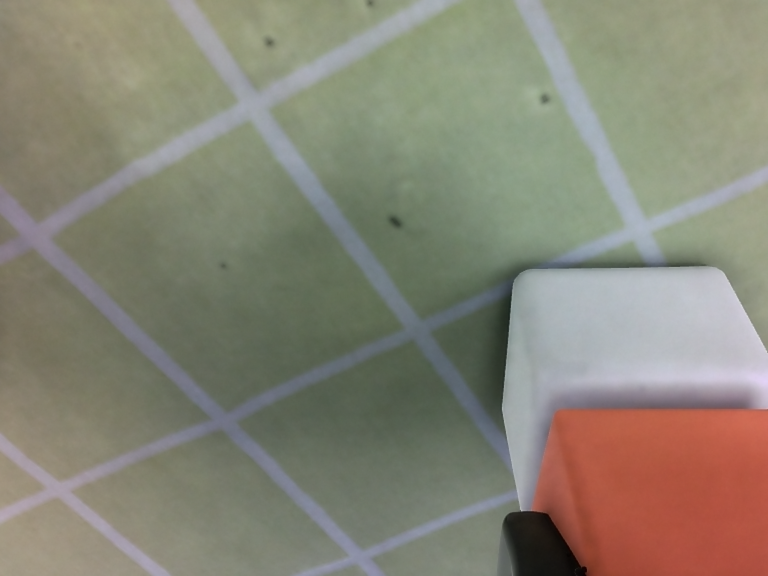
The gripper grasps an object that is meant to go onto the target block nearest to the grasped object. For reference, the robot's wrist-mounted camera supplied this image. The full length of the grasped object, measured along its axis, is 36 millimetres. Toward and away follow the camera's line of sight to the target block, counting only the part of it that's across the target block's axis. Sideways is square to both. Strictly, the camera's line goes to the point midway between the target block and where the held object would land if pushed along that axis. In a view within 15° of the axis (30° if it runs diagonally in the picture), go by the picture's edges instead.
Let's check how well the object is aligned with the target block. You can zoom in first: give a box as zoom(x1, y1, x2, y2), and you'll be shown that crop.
zoom(378, 186, 768, 576)
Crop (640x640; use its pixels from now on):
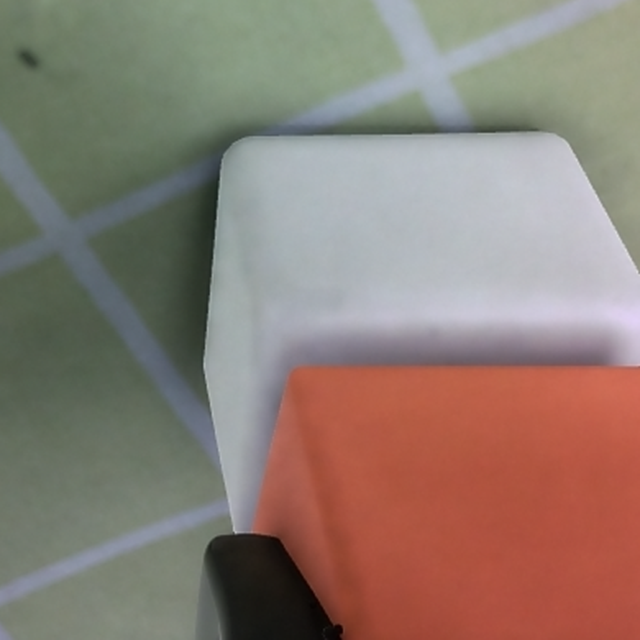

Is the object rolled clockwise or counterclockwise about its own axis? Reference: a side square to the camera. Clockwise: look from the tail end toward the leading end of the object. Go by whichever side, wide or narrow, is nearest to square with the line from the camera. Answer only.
clockwise

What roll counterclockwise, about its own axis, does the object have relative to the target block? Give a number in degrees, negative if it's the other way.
-2

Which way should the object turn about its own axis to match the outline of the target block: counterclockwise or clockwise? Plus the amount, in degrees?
2 degrees counterclockwise

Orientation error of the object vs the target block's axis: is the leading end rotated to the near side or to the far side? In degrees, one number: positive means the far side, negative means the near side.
-5

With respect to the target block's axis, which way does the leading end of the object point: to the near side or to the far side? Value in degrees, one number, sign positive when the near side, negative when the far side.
5

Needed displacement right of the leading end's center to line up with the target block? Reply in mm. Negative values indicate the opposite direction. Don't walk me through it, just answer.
-0.4

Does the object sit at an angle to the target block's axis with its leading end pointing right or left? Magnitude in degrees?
1 degree right

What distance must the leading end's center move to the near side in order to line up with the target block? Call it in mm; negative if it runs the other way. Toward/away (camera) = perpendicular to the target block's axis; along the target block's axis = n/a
-0.4

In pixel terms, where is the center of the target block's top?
[439, 451]

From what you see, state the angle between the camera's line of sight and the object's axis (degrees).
56

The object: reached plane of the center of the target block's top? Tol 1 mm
no

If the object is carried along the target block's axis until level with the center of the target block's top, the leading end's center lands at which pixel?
[443, 446]

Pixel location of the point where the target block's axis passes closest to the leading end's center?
[456, 501]

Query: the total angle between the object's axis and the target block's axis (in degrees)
5
